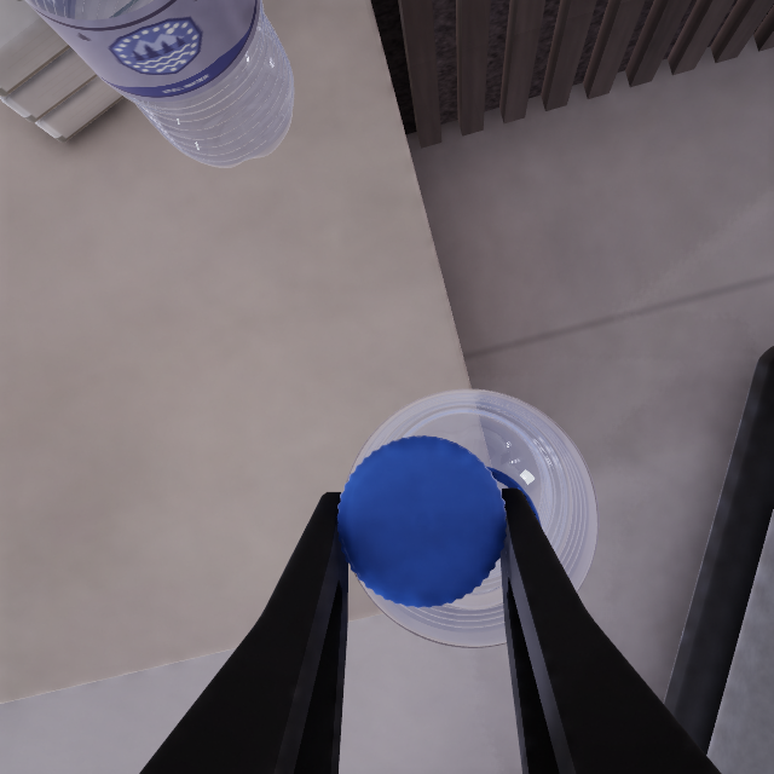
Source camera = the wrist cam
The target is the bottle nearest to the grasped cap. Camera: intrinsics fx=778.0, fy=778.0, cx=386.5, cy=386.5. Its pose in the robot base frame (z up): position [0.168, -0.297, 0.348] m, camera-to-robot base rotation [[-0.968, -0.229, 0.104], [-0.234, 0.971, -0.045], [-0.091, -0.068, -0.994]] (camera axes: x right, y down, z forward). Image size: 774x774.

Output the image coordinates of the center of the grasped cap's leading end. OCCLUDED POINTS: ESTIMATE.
(422, 517)

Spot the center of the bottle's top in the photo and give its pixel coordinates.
(471, 542)

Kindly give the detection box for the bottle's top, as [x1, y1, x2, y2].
[407, 477, 536, 608]

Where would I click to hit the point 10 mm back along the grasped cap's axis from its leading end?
(421, 520)

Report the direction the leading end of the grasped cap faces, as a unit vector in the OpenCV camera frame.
[0.06, 0.12, 0.99]

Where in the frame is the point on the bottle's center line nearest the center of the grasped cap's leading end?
(472, 551)

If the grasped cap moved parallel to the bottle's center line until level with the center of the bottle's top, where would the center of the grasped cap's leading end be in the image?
(425, 511)

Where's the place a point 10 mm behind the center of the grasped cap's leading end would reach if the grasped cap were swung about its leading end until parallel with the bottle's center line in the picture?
(419, 523)

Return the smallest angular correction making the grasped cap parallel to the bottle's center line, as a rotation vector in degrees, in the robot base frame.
[-3, 1, 0]

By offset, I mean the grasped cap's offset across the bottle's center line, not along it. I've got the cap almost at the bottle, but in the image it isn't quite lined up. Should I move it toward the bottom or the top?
bottom

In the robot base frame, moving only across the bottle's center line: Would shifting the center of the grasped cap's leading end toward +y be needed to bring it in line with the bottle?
yes

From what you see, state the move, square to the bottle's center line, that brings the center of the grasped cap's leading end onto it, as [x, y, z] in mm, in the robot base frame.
[-10.2, 3.7, 0.0]

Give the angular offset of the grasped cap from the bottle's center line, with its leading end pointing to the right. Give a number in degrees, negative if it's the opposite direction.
-2

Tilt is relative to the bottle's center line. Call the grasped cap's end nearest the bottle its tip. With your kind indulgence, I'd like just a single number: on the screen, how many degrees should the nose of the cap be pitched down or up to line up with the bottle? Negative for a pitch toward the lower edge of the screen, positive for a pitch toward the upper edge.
+3°

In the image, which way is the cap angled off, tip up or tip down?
Tip down
